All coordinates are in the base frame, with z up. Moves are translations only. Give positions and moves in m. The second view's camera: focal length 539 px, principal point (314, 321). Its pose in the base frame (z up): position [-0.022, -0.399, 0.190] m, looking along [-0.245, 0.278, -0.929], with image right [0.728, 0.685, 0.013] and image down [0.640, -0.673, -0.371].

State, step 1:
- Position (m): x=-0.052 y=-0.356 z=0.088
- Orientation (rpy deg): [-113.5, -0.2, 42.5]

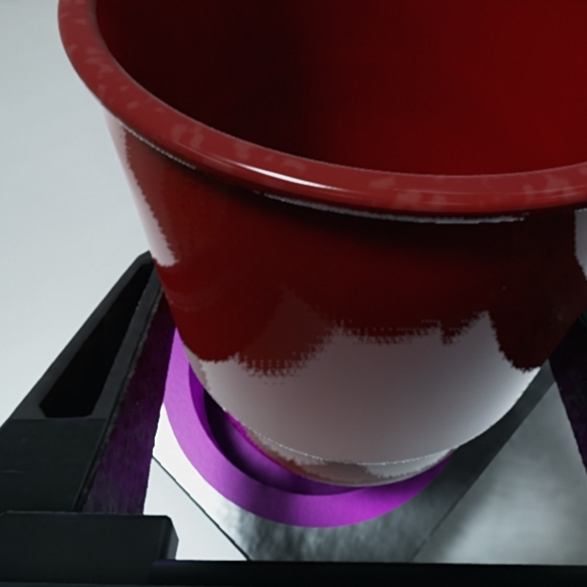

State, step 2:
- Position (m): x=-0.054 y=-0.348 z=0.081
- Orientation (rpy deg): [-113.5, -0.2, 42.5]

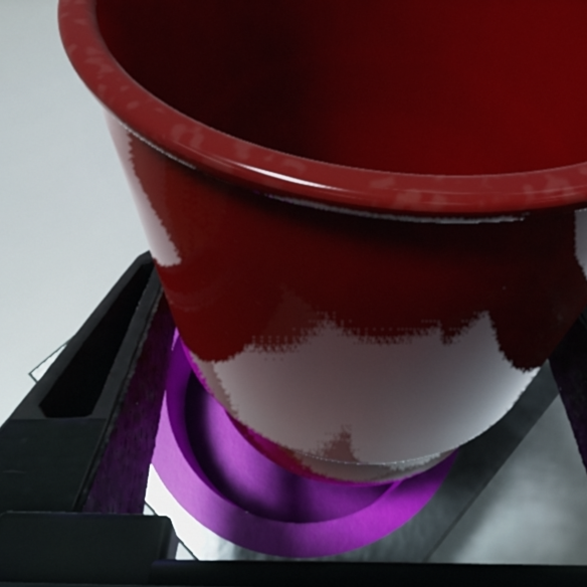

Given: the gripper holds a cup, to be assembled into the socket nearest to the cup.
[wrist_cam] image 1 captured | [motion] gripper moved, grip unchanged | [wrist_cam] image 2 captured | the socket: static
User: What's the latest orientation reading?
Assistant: [-113.5, -0.2, 42.5]
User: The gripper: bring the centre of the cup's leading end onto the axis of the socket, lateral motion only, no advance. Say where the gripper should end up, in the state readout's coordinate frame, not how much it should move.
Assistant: x=-0.062 y=-0.357 z=0.081
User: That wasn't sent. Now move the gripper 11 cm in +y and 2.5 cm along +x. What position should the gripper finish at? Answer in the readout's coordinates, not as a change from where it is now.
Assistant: x=-0.029 y=-0.238 z=0.081
